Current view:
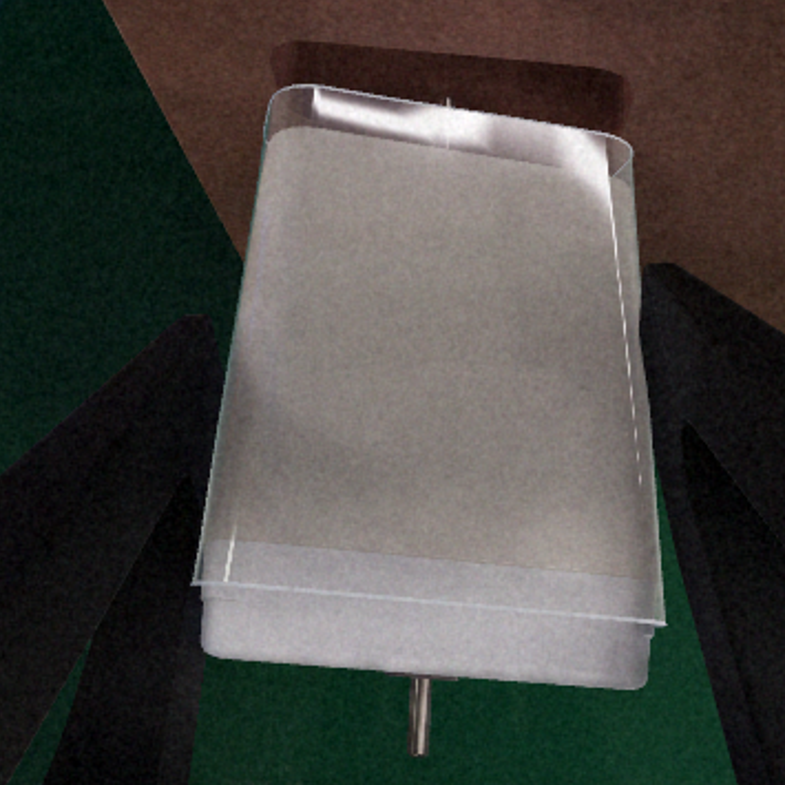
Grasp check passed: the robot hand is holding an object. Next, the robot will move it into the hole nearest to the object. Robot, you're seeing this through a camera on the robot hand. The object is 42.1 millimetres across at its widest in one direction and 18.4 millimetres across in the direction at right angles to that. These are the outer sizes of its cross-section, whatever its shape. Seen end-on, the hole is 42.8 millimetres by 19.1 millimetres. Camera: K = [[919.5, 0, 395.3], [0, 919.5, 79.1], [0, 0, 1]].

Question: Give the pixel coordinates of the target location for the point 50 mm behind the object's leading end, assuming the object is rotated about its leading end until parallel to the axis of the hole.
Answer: (384, 565)

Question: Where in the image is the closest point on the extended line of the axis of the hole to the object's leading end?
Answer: (447, 100)

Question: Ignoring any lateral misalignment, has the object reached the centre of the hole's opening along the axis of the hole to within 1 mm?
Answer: yes

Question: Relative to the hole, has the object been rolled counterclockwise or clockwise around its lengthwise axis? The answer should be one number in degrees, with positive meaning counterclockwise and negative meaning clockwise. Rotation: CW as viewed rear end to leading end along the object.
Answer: -15.2

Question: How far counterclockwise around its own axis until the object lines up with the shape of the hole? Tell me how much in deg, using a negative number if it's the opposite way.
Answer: 15.2

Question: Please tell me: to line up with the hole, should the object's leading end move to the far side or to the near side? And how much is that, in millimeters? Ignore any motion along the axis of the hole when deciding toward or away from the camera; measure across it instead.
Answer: 0 mm

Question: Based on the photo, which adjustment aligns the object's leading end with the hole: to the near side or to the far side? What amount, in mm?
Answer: 0 mm

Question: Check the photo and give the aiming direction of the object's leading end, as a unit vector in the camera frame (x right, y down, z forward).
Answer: [0.07, -0.85, 0.52]

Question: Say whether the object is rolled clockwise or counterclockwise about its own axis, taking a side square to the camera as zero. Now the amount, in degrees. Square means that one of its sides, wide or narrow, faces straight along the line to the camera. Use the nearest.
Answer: clockwise, 13.2 deg

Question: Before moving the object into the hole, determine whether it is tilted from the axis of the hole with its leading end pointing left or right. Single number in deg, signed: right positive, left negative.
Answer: -4.4

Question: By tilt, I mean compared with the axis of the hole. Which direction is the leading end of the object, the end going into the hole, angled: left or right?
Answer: left

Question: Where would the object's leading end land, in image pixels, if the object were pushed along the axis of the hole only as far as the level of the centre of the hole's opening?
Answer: (448, 96)

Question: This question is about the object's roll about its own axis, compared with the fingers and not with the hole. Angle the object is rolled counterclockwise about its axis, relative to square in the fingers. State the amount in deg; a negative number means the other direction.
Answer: -14.9

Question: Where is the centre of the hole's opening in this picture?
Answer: (447, 97)

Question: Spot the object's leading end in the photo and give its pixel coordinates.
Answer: (447, 100)
